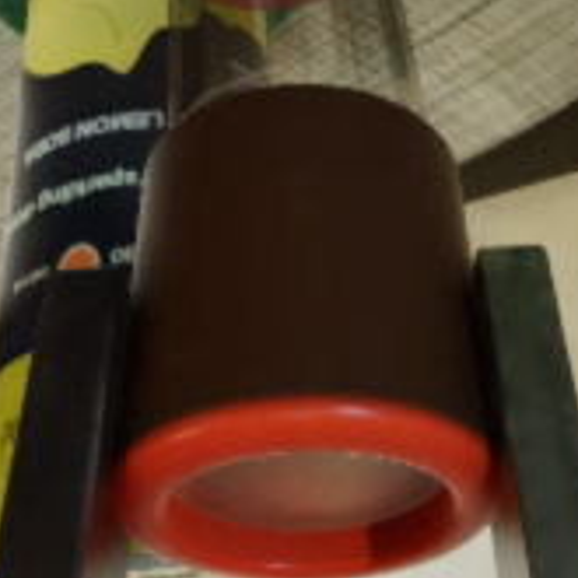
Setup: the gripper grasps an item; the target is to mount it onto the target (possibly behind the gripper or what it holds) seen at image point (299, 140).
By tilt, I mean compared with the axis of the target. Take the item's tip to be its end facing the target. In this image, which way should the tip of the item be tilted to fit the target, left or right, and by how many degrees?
Left, 6 degrees
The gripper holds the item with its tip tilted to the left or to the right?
The tip is tilted to the right.
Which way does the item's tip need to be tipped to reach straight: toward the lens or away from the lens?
Toward the lens, by 7°.
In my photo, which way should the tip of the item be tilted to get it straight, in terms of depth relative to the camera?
Toward the camera
